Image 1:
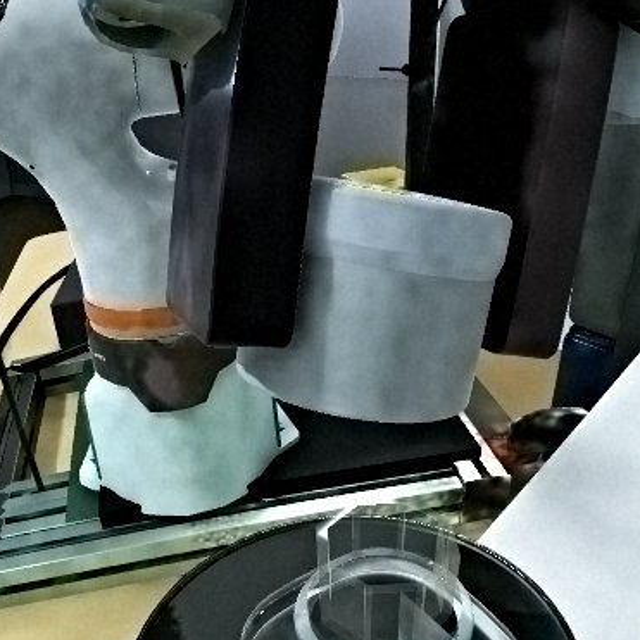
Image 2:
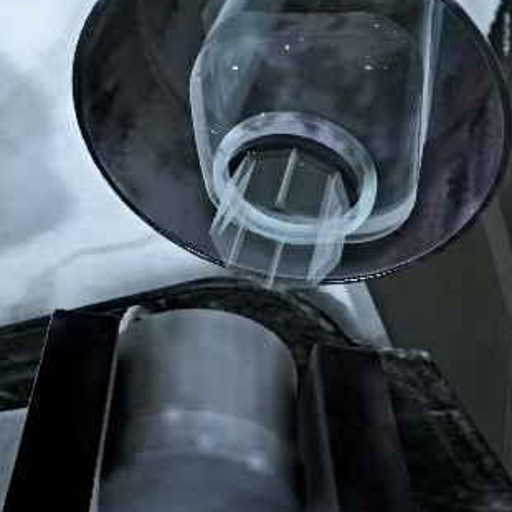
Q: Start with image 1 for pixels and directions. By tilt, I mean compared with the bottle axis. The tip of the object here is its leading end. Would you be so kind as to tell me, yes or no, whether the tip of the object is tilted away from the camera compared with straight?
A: No
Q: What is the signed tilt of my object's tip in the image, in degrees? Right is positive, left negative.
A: -9°
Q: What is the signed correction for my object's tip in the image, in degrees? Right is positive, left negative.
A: 9°
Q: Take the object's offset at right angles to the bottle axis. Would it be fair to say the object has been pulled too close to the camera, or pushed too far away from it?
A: pulled
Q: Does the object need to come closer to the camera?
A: No.
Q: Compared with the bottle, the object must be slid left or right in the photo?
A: Right
